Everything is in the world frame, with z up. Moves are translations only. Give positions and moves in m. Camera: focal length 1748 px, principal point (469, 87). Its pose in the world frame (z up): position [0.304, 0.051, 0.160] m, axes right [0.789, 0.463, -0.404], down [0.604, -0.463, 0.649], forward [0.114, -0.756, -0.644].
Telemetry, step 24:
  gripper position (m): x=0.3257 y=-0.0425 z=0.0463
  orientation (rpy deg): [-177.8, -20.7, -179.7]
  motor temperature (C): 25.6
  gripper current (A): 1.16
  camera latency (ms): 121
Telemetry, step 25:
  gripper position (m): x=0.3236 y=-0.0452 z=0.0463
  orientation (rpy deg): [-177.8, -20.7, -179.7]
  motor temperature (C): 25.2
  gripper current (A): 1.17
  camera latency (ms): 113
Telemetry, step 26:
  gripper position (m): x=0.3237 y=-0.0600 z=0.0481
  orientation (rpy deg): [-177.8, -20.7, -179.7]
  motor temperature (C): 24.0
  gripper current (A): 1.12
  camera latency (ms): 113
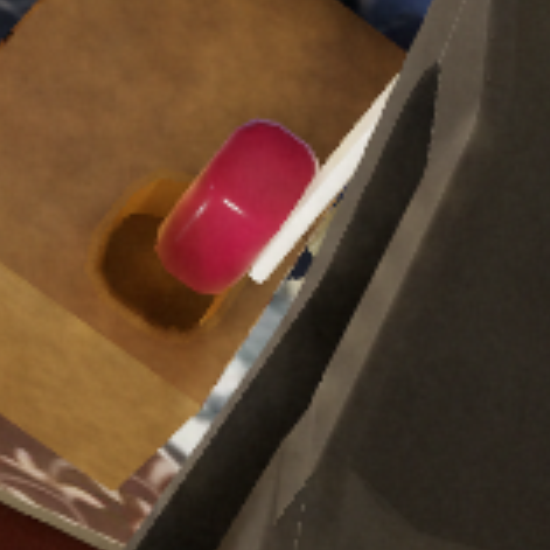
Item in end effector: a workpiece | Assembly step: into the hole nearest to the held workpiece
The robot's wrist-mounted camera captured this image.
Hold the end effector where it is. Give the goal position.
x=0.3237 y=-0.0600 z=0.0481
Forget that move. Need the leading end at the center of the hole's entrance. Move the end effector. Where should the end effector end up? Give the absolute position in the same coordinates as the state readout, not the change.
x=0.3216 y=-0.0672 z=0.0476
